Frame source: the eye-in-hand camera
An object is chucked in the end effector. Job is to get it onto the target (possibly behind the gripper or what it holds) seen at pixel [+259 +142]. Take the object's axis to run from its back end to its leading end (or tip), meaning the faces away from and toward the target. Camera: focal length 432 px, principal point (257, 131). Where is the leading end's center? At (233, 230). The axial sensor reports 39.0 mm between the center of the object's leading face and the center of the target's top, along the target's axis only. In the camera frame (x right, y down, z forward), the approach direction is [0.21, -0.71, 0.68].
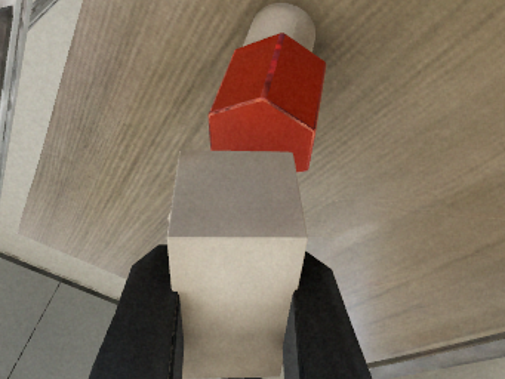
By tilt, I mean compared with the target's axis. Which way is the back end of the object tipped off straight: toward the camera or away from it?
The back end is tipped toward the camera.
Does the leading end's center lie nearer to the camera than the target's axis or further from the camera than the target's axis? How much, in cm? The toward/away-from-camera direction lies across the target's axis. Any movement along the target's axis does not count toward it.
nearer, 0.23 cm
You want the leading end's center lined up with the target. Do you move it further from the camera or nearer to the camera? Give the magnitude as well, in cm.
further, 0.23 cm
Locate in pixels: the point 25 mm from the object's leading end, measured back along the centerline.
(233, 306)
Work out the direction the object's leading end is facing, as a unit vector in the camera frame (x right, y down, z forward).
[-0.05, -0.59, 0.80]
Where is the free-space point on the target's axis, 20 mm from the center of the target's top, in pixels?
(247, 185)
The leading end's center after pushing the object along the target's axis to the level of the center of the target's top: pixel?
(259, 138)
